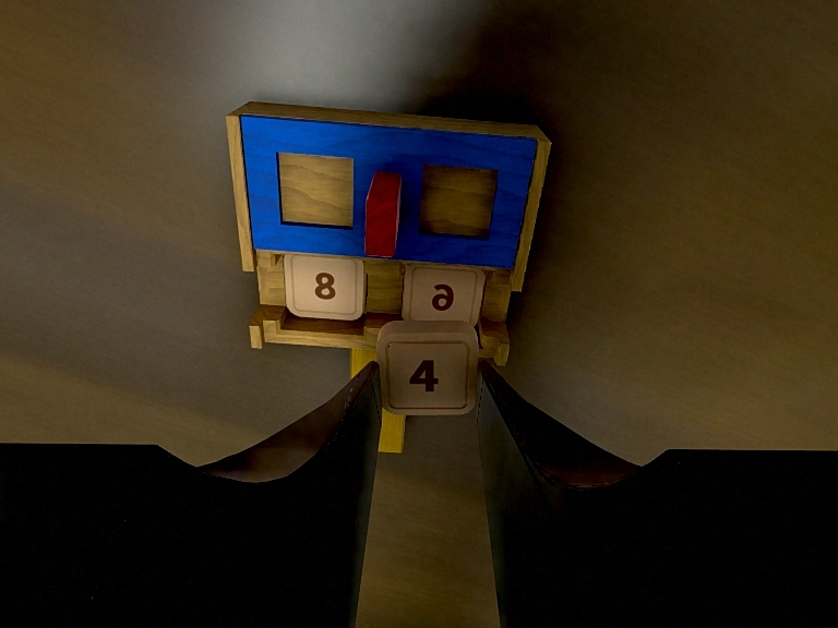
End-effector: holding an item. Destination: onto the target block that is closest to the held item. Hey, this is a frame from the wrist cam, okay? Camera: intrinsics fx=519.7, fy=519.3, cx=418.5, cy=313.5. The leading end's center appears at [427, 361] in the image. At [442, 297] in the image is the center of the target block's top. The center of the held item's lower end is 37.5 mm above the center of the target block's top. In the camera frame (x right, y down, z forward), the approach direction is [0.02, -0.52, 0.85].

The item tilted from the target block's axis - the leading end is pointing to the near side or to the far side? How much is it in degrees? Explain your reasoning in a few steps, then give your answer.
If it were straight, the item would be seen about 37° from end-on
It's seen about 33° from end-on
Its back end leans 37 - 33 = 4° to the near side, so its leading end points to the far side
Answer: 4 degrees to the far side

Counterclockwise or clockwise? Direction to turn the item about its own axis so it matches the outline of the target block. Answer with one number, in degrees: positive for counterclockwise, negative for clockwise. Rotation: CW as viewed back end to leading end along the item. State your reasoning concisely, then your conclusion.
Across its leading end, its midline runs from [380, 361] to [475, 361]
Matched to the target block, that would run from [380, 358] to [475, 365]
So it's rolled about 5° counterclockwise
Answer: -5

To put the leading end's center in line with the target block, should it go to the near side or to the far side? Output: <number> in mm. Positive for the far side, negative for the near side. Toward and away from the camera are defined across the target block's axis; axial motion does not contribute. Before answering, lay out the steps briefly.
Leading end at [427, 361], target block at [442, 297]
Gap along the axis ≈ 37.5 mm
Pushed straight on, it lands at [427, 297]
Its miss has a component of 0.3 px to the far side
Scale that way ≈ 2.45 px/mm
Offset = 0.3 / 2.45 = 0.1 mm
Answer: -0.1
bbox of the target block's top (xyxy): [400, 258, 487, 333]
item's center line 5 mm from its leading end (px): [427, 371]
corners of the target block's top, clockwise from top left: [404, 258], [487, 264], [477, 333], [400, 327]
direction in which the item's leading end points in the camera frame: [0.02, -0.47, 0.89]
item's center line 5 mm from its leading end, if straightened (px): [427, 372]
